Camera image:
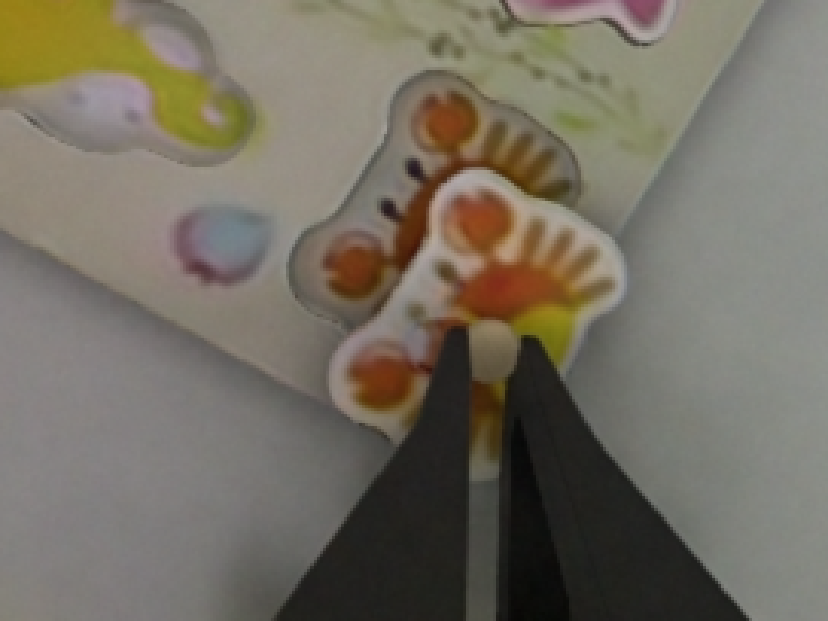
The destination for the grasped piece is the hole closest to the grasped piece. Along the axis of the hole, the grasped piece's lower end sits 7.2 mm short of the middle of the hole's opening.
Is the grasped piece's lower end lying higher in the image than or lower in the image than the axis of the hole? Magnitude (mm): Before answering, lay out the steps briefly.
Leading end at [477, 324], hole at [437, 225]
Gap along the axis ≈ 7.2 mm
Pushed straight in, it lands at [472, 318]
Its miss has a component of 93.2 px toward the bottom of the picture
Scale that way ≈ 4.8 px/mm
Offset = 93.2 / 4.8 = 19.4 mm
So: 19.4 mm lower
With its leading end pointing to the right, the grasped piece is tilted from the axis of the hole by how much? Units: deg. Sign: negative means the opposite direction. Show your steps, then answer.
Leading end at [477, 324]
10 mm back along its center line: [483, 338]
If it were straight, that would be at [485, 333]
The difference has a component of 2.0 px to the left
At about 5.23 px/mm, that's 2.0 / 5.23 = 0.4 mm
Its rear end leans asin(0.4 / 10) = 2° that way, so its leading end points to the right
So: 2
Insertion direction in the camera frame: [-0.20, -0.04, 0.98]
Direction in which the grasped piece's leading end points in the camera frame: [-0.16, -0.13, 0.98]
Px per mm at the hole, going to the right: 4.9
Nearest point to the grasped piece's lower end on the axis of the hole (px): [441, 227]
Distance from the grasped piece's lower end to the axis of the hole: 20.7 mm
